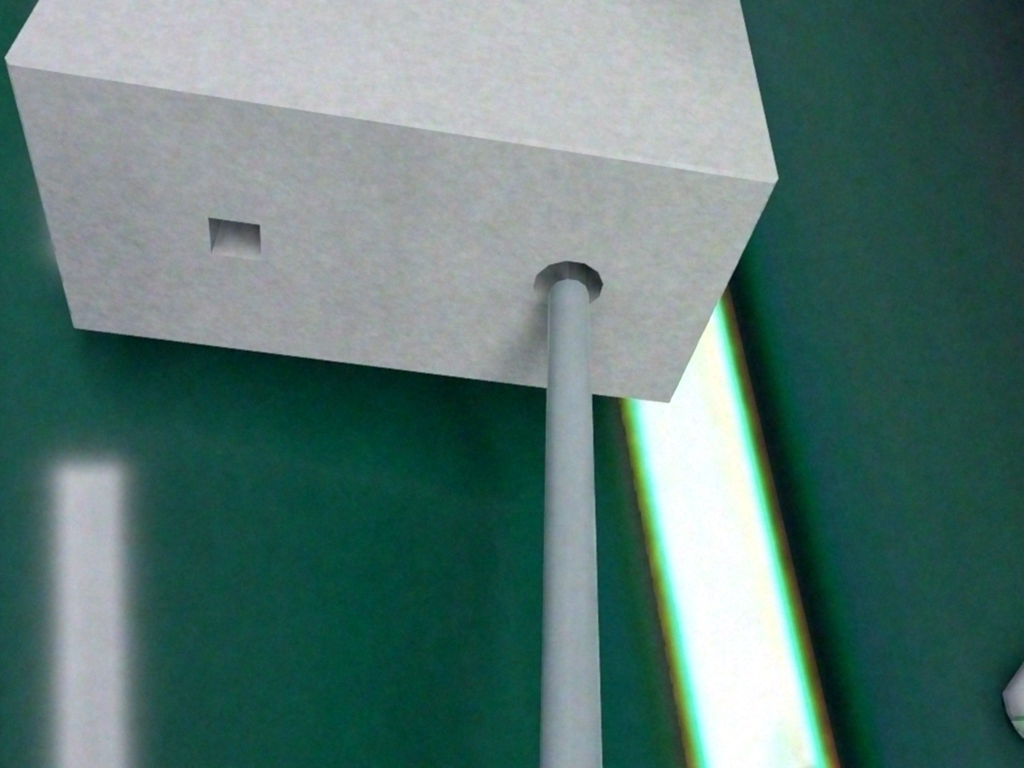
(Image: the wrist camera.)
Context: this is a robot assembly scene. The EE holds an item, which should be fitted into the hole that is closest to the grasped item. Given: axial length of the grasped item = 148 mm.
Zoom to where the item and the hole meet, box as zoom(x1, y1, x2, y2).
zoom(450, 240, 680, 470)
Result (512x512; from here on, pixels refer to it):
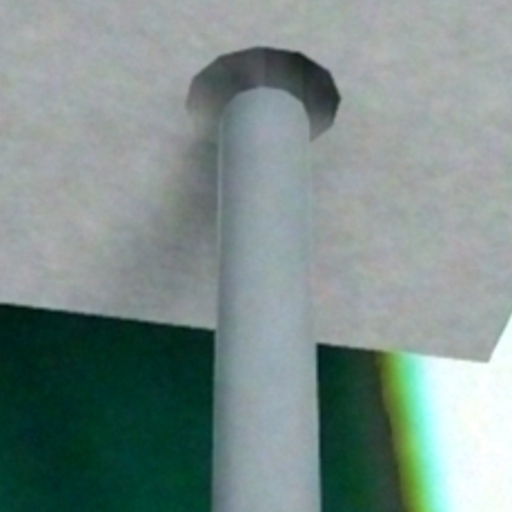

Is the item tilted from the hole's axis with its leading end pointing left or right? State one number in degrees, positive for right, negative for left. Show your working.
Leading end at [264, 122]
30 mm back along its center line: [265, 395]
If it were straight, that would be at [268, 433]
The difference has a component of 2.5 px left
At about 14.5 px/mm, that's 2.5 / 14.5 = 0.2 mm
Its tail end leans asin(0.2 / 30) = 0° that way
=> 0

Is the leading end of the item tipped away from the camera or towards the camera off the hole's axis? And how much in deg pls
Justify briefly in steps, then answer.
Leading end at [264, 122]
30 mm back along its center line: [265, 395]
If it were straight, that would be at [268, 433]
The difference has a component of 35.1 px towards the camera
At about 8.6 px/mm, that's 35.1 / 8.6 = 4.1 mm
Its tail end leans asin(4.1 / 30) = 8° that way, so its leading end points away from the camera
=> 8° away

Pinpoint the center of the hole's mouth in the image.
[262, 102]

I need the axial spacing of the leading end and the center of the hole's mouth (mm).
2.1

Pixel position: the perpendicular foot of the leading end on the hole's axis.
[263, 121]

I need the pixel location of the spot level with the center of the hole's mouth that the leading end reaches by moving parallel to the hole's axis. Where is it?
[263, 102]

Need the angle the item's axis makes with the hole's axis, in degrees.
8

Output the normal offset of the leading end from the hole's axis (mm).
0.1
